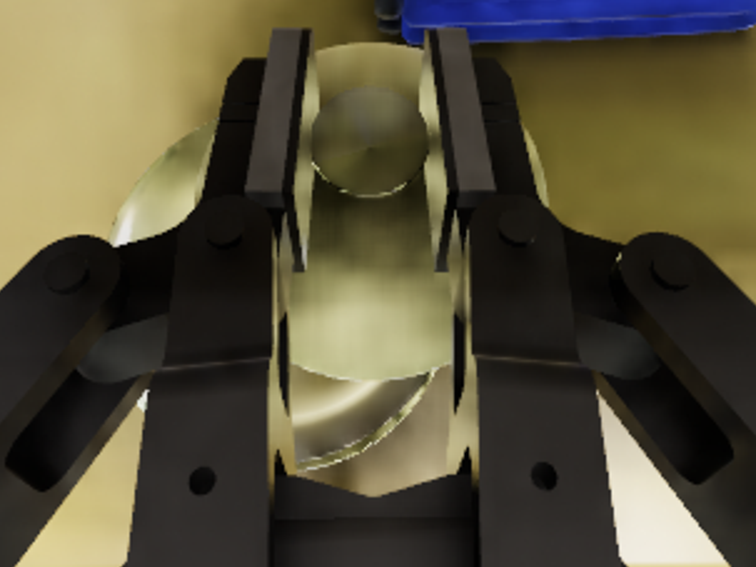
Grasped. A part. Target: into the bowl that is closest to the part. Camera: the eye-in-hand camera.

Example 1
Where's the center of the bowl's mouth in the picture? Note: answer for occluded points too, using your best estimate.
[276, 264]
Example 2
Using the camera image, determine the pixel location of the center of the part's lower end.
[371, 194]
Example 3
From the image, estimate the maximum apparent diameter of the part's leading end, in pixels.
353
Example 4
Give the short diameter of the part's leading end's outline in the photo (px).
333
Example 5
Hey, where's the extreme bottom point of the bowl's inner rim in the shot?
[265, 451]
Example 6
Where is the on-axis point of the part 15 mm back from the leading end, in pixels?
[370, 168]
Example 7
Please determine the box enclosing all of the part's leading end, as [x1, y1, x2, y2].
[195, 45, 547, 380]
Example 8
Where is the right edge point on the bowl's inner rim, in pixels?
[445, 264]
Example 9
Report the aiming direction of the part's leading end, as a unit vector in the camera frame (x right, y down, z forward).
[0.00, 0.41, 0.91]
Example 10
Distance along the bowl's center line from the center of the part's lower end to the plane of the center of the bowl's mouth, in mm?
29.4 mm
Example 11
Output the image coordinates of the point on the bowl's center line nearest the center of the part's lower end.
[254, 233]
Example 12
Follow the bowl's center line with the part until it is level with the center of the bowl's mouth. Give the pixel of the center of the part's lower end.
[373, 232]
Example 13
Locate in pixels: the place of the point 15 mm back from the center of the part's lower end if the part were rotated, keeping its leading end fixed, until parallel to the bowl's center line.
[369, 169]
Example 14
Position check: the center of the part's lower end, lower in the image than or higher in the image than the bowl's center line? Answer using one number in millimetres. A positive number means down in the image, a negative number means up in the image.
-8.3
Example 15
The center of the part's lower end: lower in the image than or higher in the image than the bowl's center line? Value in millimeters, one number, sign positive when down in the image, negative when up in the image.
-8.3
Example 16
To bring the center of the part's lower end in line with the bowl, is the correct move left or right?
left
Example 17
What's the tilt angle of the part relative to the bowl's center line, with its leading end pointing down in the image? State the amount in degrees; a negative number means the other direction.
+1.0
